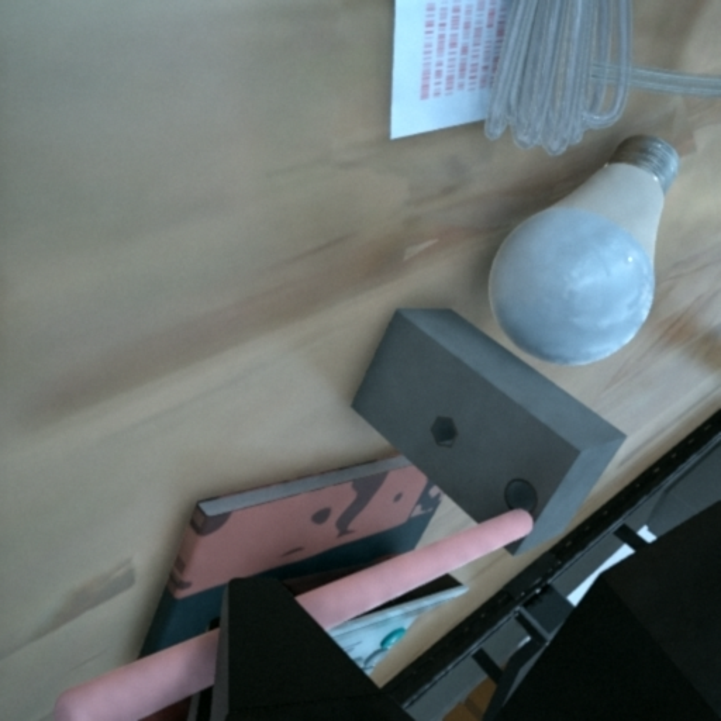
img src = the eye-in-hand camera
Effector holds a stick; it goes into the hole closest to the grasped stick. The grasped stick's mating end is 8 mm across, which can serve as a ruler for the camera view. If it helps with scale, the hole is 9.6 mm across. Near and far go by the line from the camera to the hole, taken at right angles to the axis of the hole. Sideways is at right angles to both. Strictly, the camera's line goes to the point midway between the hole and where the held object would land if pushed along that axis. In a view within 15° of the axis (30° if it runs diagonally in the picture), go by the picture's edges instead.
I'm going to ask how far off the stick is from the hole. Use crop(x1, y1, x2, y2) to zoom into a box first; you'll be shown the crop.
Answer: crop(420, 440, 570, 590)
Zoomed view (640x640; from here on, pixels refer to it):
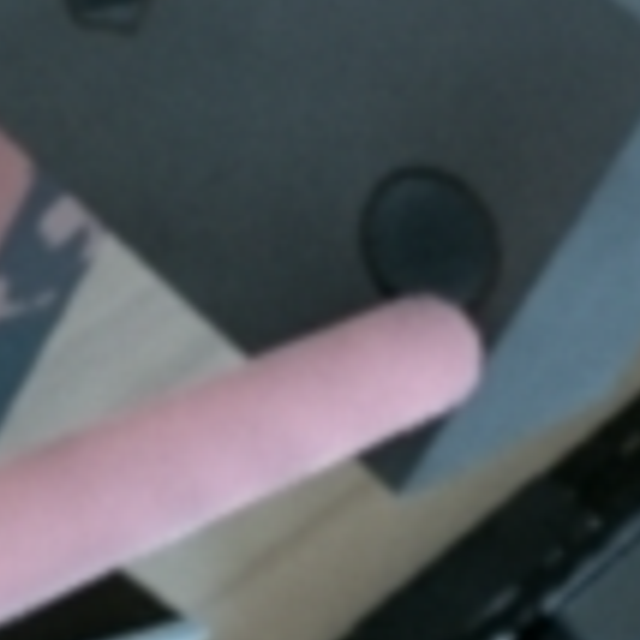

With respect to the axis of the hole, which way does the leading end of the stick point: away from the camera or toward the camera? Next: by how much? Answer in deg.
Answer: 0°

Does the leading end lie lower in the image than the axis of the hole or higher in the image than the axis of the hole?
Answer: lower

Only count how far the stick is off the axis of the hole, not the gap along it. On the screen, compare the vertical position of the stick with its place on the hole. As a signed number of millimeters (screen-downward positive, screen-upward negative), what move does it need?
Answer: -6.9 mm
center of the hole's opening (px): (429, 244)
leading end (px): (440, 346)
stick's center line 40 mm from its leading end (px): (123, 485)
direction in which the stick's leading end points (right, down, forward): [0.66, -0.04, 0.75]
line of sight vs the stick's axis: 32°
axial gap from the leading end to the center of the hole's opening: 7.2 mm
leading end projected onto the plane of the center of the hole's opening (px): (488, 325)
